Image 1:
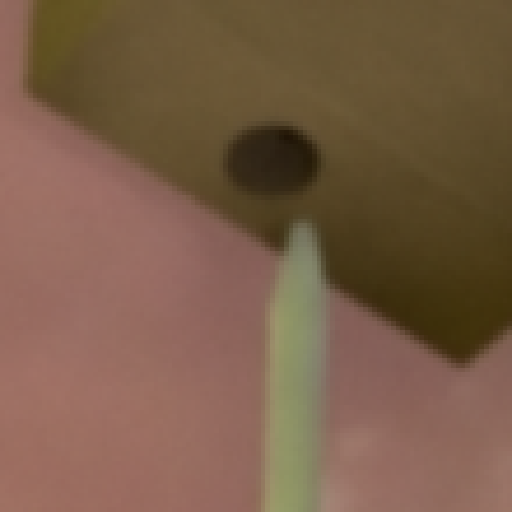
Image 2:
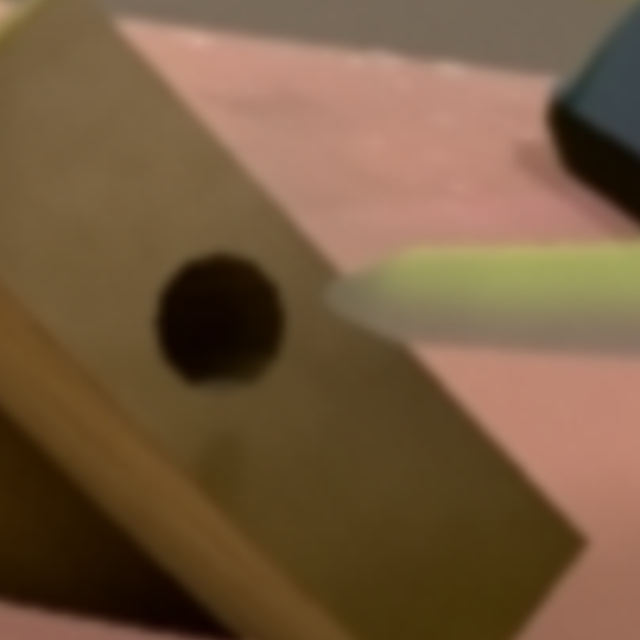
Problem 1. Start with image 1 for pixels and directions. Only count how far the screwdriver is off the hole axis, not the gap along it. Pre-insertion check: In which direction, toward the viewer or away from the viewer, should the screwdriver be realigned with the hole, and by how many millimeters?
Away from the viewer, 1.6 mm
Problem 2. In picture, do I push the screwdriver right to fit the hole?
No
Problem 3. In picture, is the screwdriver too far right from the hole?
Yes
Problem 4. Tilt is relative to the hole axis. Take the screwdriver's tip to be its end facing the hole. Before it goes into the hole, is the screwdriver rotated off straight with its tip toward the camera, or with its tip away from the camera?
It's rotated with its tip toward the camera.
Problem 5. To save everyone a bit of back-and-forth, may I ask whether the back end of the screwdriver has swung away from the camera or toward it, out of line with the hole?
Away
